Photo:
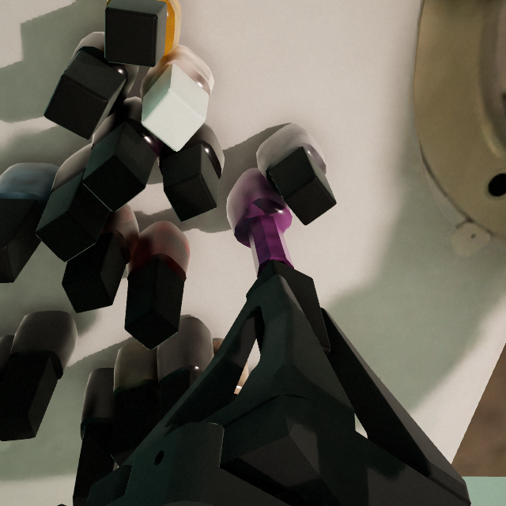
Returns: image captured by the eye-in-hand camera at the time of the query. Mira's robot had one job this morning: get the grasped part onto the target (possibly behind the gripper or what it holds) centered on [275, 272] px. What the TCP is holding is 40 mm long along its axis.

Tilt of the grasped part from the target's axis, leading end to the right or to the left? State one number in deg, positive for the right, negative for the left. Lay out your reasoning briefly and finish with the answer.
Leading end at (279, 287)
10 mm back along its center line: (283, 303)
If it were straight, that would be at (283, 302)
The difference has a component of 0.2 px to the left
At about 2.73 px/mm, that's 0.2 / 2.73 = 0.1 mm
Its tail end leans asin(0.1 / 10) = 1° that way, so its leading end points to the right
So: 1
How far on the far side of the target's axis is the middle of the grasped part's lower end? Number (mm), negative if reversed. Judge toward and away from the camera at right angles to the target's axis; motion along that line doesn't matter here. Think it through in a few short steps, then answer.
Leading end at (279, 287), target at (275, 272)
Gap along the axis ≈ 8.7 mm
Pushed straight on, it lands at (276, 275)
Its miss has a component of 3.2 px further from the camera
Scale that way ≈ 2.11 px/mm
Offset = 3.2 / 2.11 = 1.5 mm
So: 1.5
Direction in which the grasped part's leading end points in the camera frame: [-0.10, -0.50, 0.86]
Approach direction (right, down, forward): [-0.10, -0.50, 0.86]
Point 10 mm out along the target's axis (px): (279, 286)
